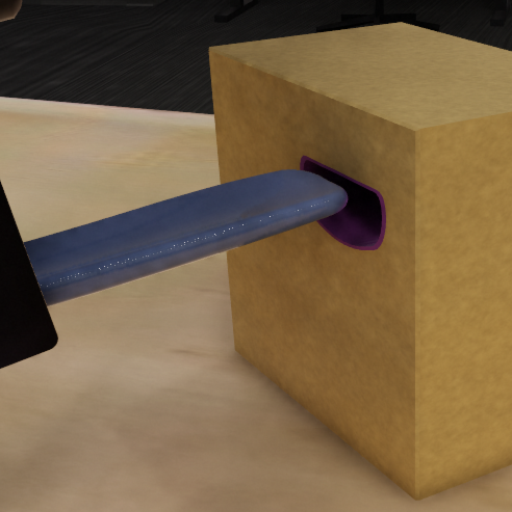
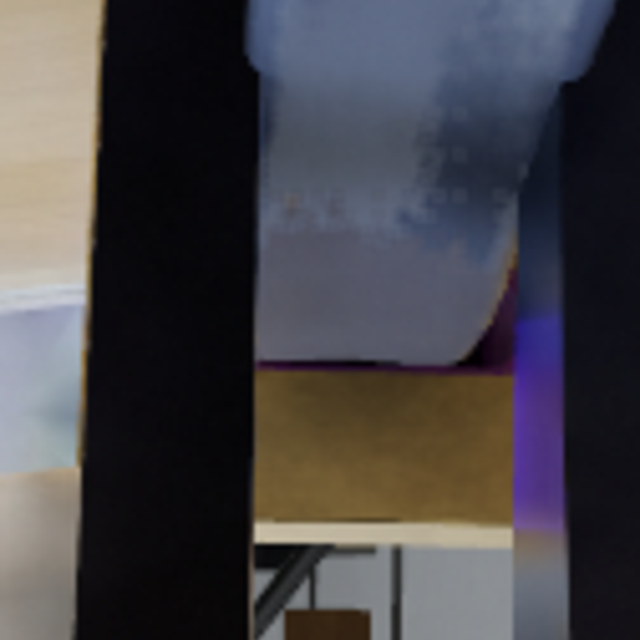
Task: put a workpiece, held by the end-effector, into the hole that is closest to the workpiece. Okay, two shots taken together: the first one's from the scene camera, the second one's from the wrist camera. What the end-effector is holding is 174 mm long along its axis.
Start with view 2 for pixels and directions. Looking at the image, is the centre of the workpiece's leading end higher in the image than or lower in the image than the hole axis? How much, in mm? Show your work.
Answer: Leading end at (349, 344), hole at (363, 295)
Gap along the axis ≈ 1.6 mm
Pushed straight in, it lands at (349, 347)
Its miss has a component of 51.7 px toward the bottom of the picture
Scale that way ≈ 12.9 px/mm
Offset = 51.7 / 12.9 = 4.0 mm
Answer: Lower, 4.0 mm

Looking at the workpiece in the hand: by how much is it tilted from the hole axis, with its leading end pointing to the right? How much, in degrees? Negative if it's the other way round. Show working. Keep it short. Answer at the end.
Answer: Leading end at (349, 344)
50 mm back along its center line: (389, 146)
If it were straight, that would be at (374, 231)
The difference has a component of 13.9 px to the right
At about 18.27 px/mm, that's 13.9 / 18.27 = 0.8 mm
Its rear end leans asin(0.8 / 50) = 1° that way, so its leading end points to the left
Answer: -1

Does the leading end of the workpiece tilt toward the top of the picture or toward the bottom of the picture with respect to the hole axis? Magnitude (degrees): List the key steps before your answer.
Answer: Leading end at (349, 344)
50 mm back along its center line: (389, 146)
If it were straight, that would be at (374, 231)
The difference has a component of 85.8 px toward the top of the picture
At about 17.94 px/mm, that's 85.8 / 17.94 = 4.8 mm
Its rear end leans asin(4.8 / 50) = 6° that way, so its leading end points toward the bottom of the picture
Answer: Down, 6 degrees

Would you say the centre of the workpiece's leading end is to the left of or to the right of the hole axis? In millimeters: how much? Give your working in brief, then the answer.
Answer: Leading end at (349, 344), hole at (363, 295)
Gap along the axis ≈ 1.6 mm
Pushed straight in, it lands at (349, 347)
Its miss has a component of 14.1 px to the left
Scale that way ≈ 12.99 px/mm
Offset = 14.1 / 12.99 = 1.1 mm
Answer: Left, 1.1 mm
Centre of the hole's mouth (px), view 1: (341, 208)
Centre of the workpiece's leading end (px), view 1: (334, 187)
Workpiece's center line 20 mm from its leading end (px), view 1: (217, 223)
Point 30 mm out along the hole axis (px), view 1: (163, 247)
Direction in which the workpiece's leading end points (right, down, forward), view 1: [0.84, -0.35, 0.42]
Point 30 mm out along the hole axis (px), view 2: (379, 228)
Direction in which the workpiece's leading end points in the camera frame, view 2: [-0.10, 0.31, 0.95]
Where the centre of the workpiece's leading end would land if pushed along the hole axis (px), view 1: (343, 185)

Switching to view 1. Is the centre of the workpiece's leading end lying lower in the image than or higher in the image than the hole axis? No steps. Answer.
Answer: Higher

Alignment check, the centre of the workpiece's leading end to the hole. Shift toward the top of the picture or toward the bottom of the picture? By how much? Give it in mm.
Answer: Down, 3.4 mm
